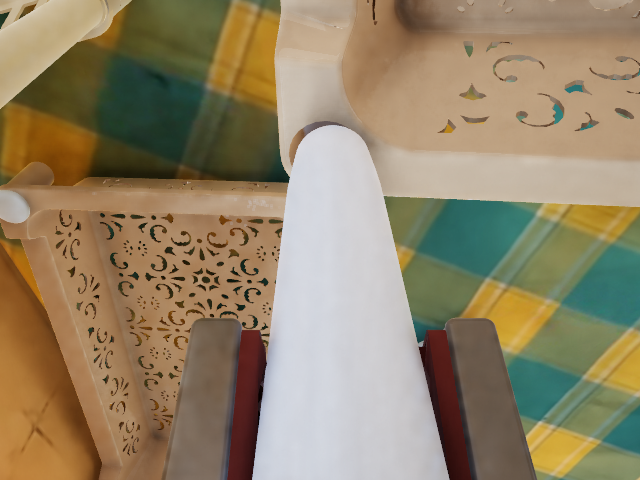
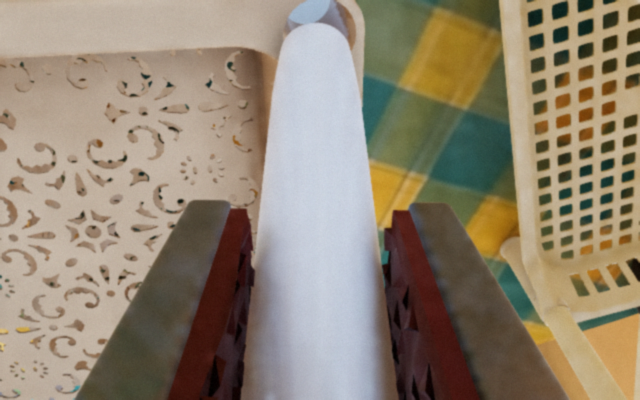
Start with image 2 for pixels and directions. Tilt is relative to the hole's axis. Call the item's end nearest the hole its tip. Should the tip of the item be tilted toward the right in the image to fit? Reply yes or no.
no
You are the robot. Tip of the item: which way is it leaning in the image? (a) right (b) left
a
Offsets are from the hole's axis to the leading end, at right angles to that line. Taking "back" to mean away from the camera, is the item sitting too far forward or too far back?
too far back
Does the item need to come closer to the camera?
Yes.
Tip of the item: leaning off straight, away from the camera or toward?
Toward
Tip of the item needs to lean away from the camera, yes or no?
Yes
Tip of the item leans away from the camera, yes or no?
No
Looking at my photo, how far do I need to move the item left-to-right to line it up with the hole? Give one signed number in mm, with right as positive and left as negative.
+2 mm
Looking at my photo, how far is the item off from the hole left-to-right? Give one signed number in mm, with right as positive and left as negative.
-2 mm
